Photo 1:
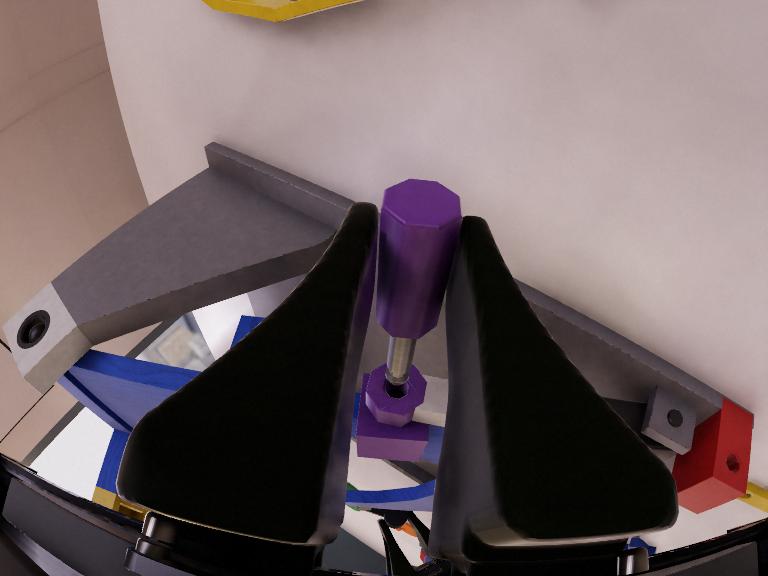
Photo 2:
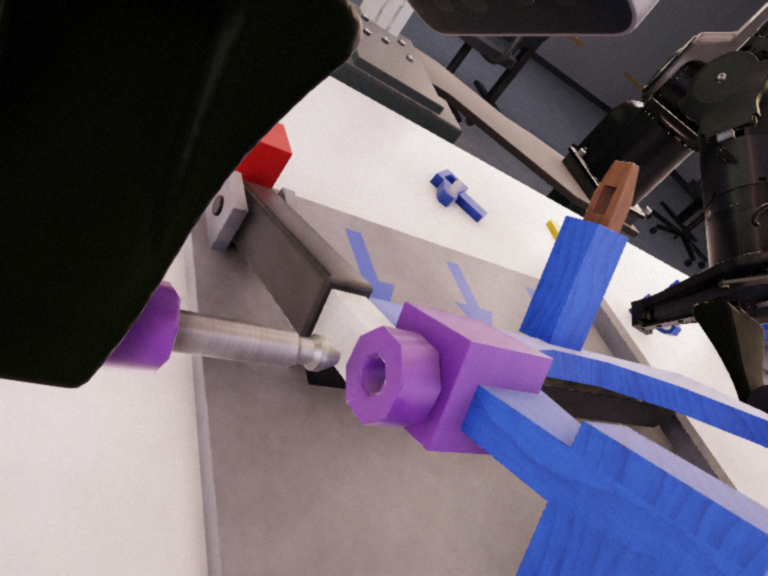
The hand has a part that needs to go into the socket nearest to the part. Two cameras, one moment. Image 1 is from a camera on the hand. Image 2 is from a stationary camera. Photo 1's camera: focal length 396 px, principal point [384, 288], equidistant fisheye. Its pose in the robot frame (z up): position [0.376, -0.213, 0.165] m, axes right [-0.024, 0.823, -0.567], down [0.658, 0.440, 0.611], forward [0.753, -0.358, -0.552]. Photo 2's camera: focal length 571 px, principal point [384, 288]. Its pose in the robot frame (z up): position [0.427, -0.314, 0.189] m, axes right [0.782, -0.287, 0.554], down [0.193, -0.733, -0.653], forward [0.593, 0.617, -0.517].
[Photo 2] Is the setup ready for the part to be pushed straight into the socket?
Not yet. Move the part 0.003 m down in the image and 0.002 m farther from the camera. Then guide it straight in.
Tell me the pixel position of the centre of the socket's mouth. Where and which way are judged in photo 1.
[397, 387]
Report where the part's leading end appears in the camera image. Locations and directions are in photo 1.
[396, 380]
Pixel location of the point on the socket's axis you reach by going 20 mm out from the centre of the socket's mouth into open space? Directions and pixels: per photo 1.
[400, 359]
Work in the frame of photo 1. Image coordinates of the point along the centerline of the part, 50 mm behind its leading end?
[411, 284]
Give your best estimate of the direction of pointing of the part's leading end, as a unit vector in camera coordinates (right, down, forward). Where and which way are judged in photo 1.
[-0.04, 0.65, 0.76]
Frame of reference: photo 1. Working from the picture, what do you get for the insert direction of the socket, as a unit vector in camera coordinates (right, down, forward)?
[-0.03, 0.67, 0.74]
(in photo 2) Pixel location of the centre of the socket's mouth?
[372, 374]
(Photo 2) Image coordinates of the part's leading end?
[336, 356]
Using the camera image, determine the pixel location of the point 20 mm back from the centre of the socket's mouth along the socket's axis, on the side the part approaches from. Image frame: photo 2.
[297, 365]
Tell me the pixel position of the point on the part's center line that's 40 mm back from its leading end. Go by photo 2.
[151, 326]
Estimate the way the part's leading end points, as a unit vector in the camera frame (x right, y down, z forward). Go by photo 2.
[0.79, 0.20, 0.58]
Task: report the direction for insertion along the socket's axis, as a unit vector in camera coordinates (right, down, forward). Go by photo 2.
[0.79, 0.18, 0.58]
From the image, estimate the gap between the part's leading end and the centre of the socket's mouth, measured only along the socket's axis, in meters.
0.012 m
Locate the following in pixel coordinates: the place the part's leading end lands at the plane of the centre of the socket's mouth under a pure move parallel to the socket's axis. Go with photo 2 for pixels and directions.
[378, 361]
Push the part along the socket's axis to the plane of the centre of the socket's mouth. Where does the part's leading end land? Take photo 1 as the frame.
[394, 395]
